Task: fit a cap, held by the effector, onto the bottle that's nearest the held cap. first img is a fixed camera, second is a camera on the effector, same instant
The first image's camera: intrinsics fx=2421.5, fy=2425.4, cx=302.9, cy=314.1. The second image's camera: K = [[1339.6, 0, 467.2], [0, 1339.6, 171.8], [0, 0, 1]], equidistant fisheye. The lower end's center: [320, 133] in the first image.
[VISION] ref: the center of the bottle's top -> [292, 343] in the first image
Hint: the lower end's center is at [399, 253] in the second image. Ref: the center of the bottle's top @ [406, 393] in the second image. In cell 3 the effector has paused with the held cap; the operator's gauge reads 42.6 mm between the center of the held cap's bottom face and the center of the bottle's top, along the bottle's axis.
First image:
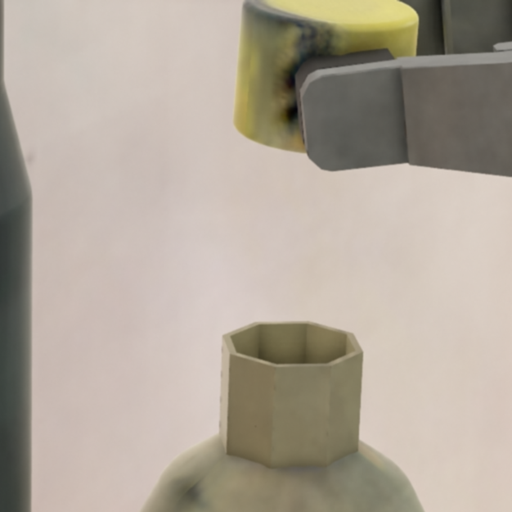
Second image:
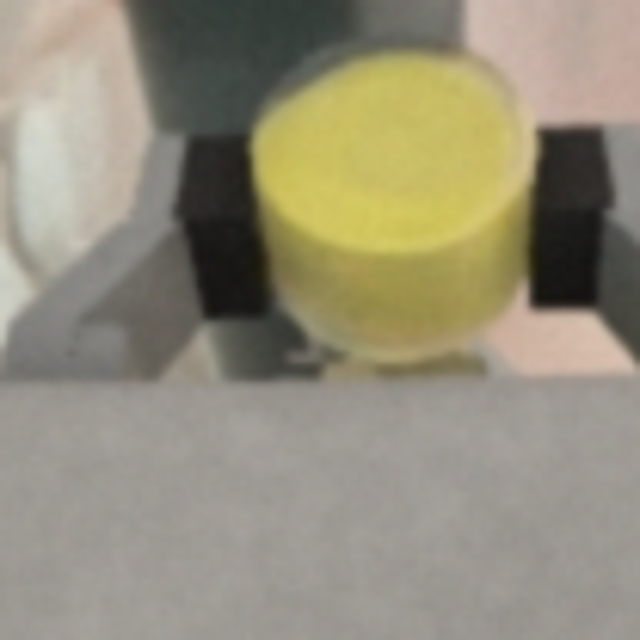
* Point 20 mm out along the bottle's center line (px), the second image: [404, 324]
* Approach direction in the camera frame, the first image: [-0.04, 0.95, 0.32]
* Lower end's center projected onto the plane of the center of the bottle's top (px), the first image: [311, 343]
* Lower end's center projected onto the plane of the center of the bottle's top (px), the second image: [406, 413]
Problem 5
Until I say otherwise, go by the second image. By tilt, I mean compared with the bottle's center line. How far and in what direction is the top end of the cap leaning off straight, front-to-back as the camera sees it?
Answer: 2° toward the camera
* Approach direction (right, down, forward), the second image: [-0.02, 0.64, 0.77]
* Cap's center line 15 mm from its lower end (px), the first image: [326, 56]
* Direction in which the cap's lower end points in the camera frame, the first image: [-0.07, 0.94, 0.33]
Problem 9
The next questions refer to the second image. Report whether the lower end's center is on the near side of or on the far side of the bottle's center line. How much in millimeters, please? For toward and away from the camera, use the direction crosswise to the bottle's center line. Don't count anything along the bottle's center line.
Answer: 3.8 mm to the near side
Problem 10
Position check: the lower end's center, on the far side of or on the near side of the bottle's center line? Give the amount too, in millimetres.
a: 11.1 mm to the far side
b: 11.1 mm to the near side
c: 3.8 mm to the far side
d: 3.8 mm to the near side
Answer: d
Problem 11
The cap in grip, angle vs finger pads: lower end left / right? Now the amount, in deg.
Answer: 0°
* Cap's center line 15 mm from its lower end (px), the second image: [395, 184]
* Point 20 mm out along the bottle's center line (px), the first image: [296, 246]
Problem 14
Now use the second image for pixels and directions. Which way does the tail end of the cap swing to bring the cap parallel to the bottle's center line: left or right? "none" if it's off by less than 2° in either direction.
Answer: none
